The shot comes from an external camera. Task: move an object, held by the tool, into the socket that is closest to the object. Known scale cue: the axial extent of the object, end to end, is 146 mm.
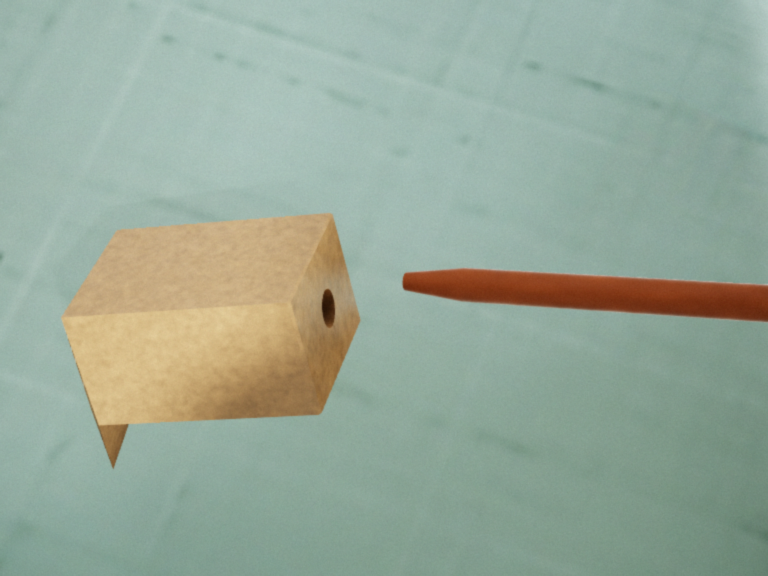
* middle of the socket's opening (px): (328, 308)
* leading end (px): (405, 281)
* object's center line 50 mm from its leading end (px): (657, 294)
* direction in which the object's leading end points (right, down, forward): [-0.92, -0.05, 0.38]
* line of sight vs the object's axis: 68°
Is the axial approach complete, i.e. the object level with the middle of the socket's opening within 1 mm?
no
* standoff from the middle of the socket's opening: 16.3 mm
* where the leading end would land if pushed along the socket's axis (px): (326, 286)
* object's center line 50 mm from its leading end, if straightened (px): (662, 263)
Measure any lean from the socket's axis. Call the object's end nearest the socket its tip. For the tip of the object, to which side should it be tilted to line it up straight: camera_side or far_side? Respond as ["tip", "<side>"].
["tip", "camera_side"]
